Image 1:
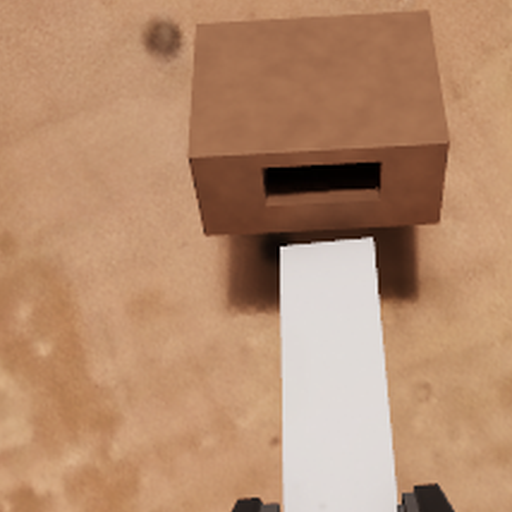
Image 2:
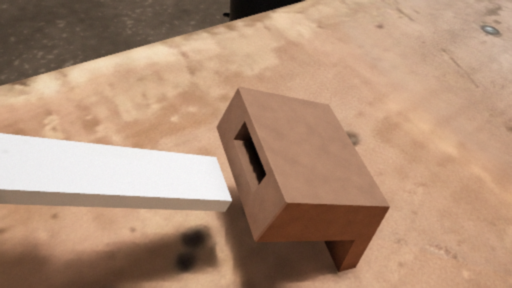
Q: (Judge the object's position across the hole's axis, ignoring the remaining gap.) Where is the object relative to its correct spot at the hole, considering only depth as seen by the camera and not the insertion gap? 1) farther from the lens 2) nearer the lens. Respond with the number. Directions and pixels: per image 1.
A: 1

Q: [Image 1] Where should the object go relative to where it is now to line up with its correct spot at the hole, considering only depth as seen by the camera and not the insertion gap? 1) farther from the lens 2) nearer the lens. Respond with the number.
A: 2

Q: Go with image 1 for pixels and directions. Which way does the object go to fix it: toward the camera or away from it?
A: Toward the camera, 15.0 mm.

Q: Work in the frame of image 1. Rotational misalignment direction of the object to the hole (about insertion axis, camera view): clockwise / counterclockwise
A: counterclockwise

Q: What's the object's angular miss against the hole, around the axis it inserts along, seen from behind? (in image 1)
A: 3 degrees counterclockwise
